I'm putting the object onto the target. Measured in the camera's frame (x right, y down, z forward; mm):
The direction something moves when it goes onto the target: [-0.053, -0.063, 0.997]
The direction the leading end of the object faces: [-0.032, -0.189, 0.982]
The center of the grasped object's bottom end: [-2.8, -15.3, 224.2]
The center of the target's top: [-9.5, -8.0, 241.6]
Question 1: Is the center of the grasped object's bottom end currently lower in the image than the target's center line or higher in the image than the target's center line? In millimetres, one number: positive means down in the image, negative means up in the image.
-8.3
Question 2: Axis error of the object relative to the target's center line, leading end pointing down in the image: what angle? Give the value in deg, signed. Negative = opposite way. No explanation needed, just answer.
-7
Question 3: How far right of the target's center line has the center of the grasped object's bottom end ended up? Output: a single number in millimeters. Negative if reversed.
5.8
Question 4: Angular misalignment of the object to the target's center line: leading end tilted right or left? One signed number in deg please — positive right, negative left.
1
